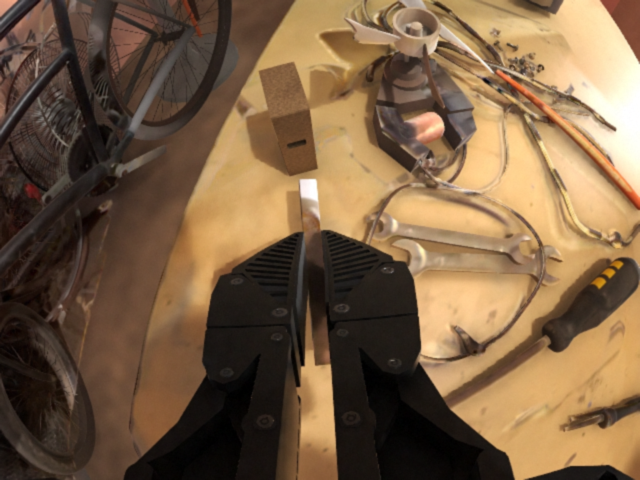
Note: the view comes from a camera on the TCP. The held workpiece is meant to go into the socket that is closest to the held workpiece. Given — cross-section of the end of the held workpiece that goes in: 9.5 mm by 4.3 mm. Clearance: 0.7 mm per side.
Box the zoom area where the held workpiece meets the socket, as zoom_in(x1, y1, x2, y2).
zoom_in(220, 100, 370, 250)
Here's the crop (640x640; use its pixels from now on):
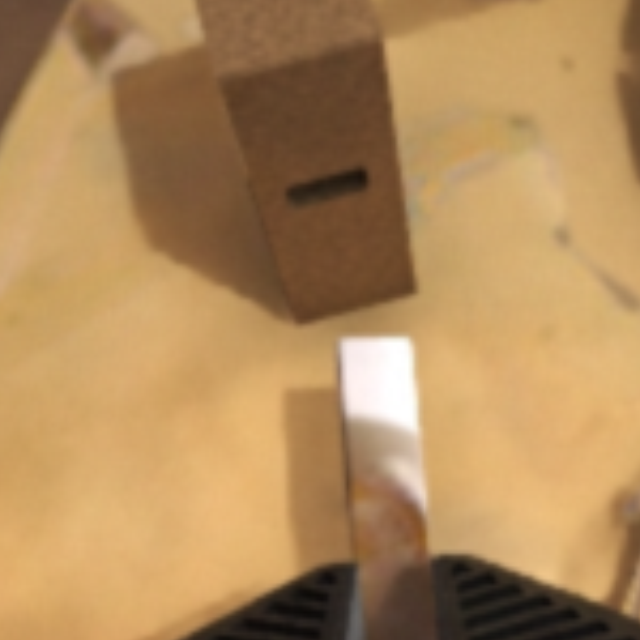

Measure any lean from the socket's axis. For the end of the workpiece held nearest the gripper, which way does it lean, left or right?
left

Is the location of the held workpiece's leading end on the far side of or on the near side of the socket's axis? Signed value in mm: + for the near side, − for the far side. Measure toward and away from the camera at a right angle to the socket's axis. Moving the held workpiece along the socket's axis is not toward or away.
-6.3
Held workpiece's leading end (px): [372, 344]
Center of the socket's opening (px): [327, 188]
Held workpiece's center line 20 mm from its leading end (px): [386, 493]
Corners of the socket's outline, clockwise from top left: [284, 188], [366, 166], [370, 188], [290, 210]
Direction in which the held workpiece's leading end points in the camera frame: [-0.09, -0.97, 0.24]
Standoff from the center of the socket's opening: 20.4 mm
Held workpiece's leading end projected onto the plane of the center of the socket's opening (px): [334, 212]
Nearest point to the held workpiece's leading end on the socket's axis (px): [366, 323]
